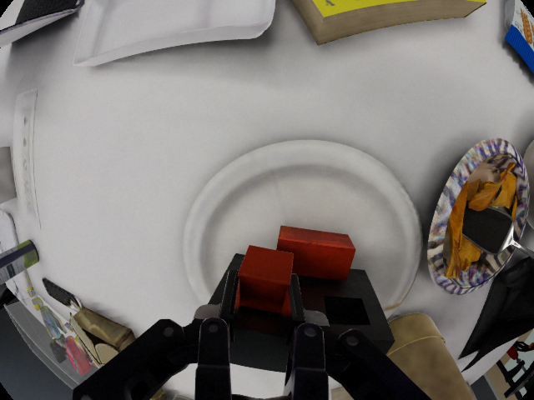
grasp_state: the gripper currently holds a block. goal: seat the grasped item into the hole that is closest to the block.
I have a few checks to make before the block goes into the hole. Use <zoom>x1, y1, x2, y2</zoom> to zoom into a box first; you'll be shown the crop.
<zoom>220, 240, 320, 340</zoom>
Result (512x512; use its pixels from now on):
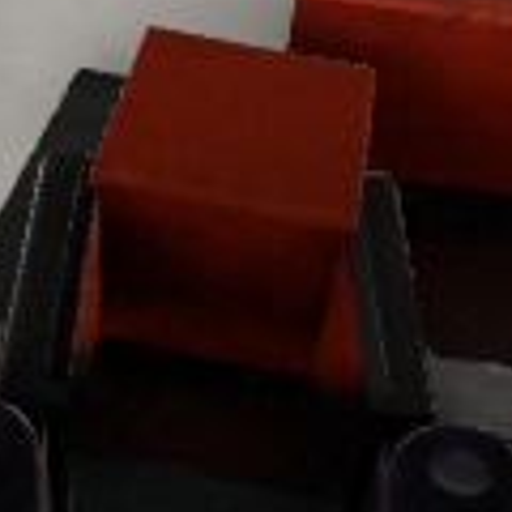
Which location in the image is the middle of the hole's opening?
(200, 308)
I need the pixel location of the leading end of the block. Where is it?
(219, 274)
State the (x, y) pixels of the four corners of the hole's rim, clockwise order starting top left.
(113, 225), (322, 260), (304, 402), (61, 359)
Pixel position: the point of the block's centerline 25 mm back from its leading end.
(239, 139)
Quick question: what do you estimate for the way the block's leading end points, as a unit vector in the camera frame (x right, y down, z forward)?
[-0.11, 0.89, 0.45]
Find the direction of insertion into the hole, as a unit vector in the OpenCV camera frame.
[-0.10, 0.96, 0.27]
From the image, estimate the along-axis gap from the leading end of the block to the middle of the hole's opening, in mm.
5.1 mm
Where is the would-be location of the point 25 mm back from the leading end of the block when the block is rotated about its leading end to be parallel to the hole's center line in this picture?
(239, 114)
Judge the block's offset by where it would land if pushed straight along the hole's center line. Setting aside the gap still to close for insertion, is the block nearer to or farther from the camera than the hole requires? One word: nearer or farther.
farther
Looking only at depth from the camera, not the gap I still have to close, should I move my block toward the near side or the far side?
Toward the near side.
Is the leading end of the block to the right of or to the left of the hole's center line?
right
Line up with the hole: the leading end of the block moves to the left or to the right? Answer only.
left
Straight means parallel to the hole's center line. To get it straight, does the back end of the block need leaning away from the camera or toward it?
Away from the camera
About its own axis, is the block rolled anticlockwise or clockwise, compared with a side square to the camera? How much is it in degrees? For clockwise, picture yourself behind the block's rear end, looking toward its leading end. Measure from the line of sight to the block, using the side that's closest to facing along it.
clockwise, 4°
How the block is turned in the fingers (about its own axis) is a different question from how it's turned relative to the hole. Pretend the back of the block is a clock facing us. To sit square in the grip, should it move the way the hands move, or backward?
It should move backward, 9°.
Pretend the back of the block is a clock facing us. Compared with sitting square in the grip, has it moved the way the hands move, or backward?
It has moved the way the hands move, 9°.
